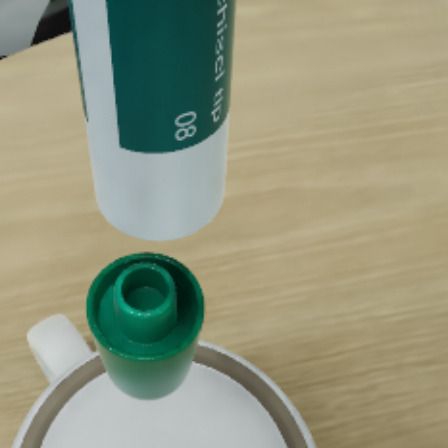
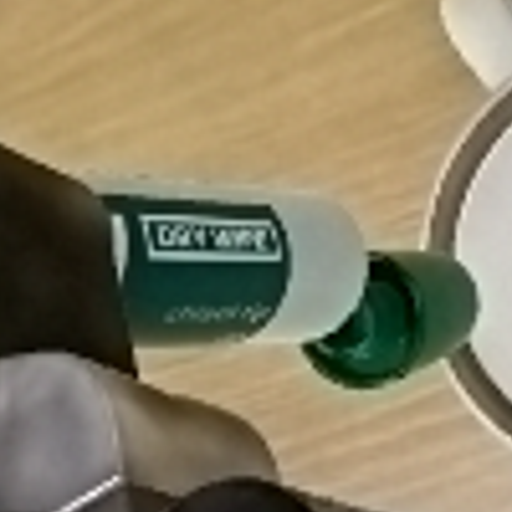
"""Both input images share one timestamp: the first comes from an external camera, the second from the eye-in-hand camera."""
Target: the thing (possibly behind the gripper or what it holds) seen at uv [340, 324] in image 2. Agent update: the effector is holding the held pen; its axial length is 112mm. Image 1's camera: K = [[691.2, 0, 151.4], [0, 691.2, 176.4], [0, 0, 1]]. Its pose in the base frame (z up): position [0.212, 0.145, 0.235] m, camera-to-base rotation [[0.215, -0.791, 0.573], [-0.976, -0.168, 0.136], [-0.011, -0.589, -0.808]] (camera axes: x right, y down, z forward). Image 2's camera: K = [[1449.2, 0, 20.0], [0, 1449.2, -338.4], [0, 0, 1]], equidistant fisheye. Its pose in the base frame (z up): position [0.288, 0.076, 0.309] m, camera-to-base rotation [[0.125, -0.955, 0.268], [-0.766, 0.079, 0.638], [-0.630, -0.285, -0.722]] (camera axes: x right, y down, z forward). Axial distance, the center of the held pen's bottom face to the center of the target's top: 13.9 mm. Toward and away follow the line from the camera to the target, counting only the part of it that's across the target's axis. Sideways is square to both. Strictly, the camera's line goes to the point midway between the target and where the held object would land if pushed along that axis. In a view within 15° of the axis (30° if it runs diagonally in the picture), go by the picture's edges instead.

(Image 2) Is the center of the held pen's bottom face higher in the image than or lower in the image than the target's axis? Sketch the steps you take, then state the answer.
Leading end at [301, 265], target at [340, 324]
Gap along the axis ≈ 13.9 mm
Pushed straight on, it lands at [353, 258]
Its miss has a component of 62.9 px toward the top of the picture
Scale that way ≈ 7.71 px/mm
Offset = 62.9 / 7.71 = 8.2 mm
So: Higher

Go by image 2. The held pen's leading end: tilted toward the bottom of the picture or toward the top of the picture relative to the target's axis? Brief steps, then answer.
Leading end at [301, 265]
30 mm back along its center line: [153, 263]
If it were straight, that would be at [159, 281]
The difference has a component of 19.0 px toward the top of the picture
At about 9.65 px/mm, that's 19.0 / 9.65 = 2.0 mm
Its rear end leans asin(2.0 / 30) = 4° that way, so its leading end points toward the bottom of the picture
So: Down

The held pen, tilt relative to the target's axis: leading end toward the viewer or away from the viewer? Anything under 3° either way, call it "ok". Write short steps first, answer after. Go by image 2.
If it were straight, the held pen would be seen about 28° from end-on
It's seen about 30° from end-on
Its rear end leans 30 - 28 = 2° away from the viewer, so its leading end points toward the viewer
So: ok

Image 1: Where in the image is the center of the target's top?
[144, 288]

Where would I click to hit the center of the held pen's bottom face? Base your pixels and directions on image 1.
[160, 190]

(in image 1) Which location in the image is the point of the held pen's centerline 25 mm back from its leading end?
[154, 53]

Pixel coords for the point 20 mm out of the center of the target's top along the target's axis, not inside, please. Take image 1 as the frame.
[141, 216]

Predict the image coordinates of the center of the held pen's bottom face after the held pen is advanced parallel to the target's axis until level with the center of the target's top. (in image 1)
[160, 240]

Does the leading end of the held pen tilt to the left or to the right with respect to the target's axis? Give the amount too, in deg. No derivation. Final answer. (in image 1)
Right, 1°
